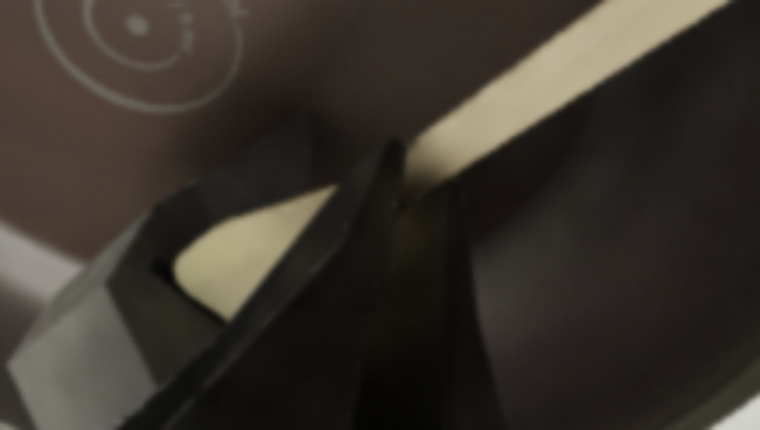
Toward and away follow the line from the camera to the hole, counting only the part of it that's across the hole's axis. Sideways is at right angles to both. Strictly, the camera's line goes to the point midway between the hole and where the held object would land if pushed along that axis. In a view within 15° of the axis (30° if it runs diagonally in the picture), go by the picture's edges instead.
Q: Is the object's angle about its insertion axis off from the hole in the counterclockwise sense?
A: Yes.
